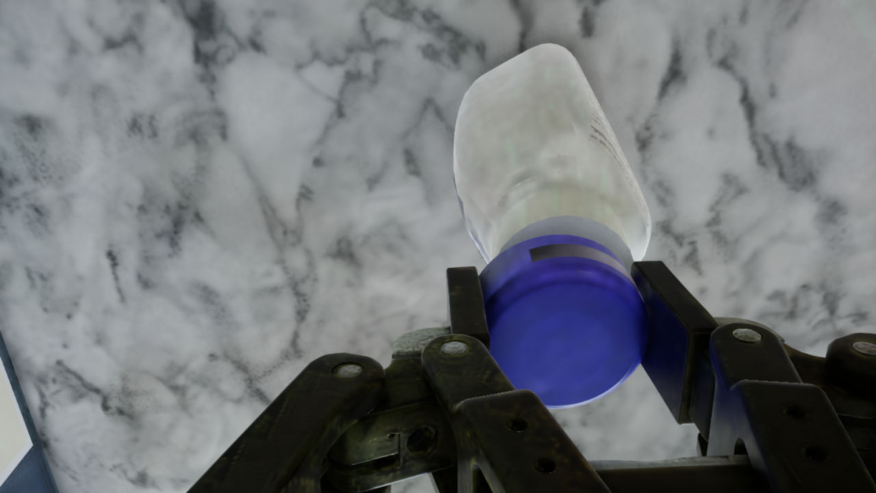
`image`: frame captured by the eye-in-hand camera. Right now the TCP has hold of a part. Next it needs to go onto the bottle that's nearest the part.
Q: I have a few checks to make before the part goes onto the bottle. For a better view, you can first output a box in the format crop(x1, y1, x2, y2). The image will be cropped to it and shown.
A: crop(390, 210, 670, 490)
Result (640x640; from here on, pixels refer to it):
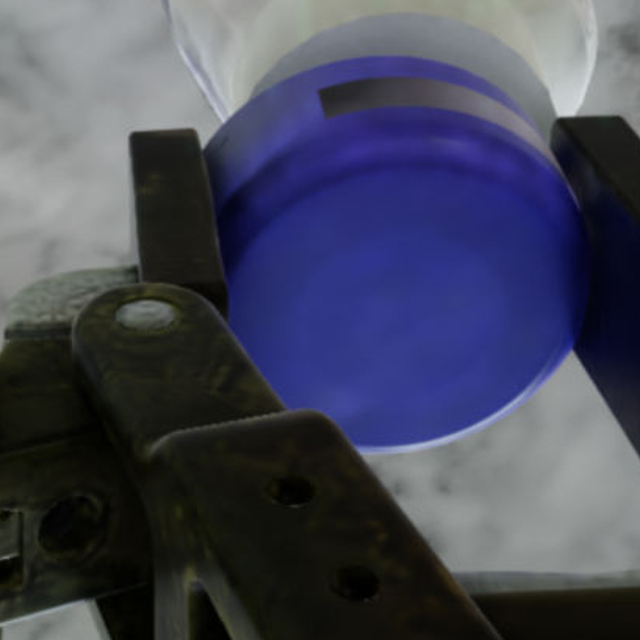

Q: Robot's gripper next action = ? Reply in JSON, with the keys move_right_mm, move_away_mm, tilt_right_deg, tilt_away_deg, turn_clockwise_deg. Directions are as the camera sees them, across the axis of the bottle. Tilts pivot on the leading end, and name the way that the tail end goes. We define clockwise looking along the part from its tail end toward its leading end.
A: {"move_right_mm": 4.0, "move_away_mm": -0.5, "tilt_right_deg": -6, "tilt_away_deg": -3, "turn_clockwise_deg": 0}
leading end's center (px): [366, 214]
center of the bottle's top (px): [396, 158]
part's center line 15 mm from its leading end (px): [392, 298]
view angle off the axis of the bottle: 29.8°
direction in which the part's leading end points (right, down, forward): [-0.03, -0.47, 0.88]
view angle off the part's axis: 34.6°
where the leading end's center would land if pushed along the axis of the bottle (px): [360, 166]
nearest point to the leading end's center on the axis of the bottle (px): [403, 206]
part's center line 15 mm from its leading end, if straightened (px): [375, 294]
